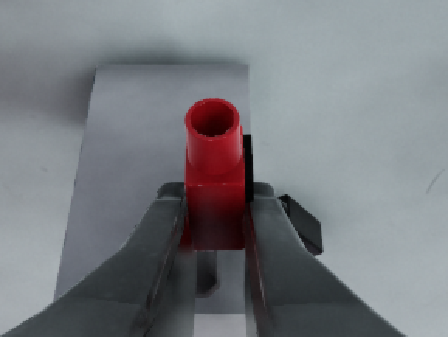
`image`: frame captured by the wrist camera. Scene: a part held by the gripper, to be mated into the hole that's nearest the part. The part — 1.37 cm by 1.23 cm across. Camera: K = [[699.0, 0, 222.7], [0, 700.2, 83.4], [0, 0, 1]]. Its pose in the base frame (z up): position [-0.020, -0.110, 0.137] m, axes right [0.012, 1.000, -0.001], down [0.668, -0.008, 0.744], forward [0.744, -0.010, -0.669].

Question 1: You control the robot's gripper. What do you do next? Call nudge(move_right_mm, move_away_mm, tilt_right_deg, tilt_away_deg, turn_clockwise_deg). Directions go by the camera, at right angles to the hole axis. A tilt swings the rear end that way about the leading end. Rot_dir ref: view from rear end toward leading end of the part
nudge(-8.3, 1.9, 1, 1, 1)

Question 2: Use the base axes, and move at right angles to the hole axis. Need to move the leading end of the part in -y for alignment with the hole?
Yes

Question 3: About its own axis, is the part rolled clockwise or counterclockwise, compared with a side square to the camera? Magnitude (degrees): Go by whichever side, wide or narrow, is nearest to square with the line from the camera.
2° clockwise

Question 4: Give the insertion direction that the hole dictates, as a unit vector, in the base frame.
[1.00, 0.00, 0.00]

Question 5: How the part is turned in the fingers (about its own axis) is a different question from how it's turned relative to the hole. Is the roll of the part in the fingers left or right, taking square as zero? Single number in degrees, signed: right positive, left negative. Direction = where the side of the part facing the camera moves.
1
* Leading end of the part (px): x=222, y=220
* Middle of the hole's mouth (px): x=186, y=261
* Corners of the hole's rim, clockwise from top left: x=158, y=232, x=217, y=232, x=216, y=293, x=153, y=293
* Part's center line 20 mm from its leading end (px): x=219, y=163
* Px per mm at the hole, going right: 4.4
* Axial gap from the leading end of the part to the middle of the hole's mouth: 20 mm
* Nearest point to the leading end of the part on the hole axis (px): x=181, y=214
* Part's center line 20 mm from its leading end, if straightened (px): x=221, y=162
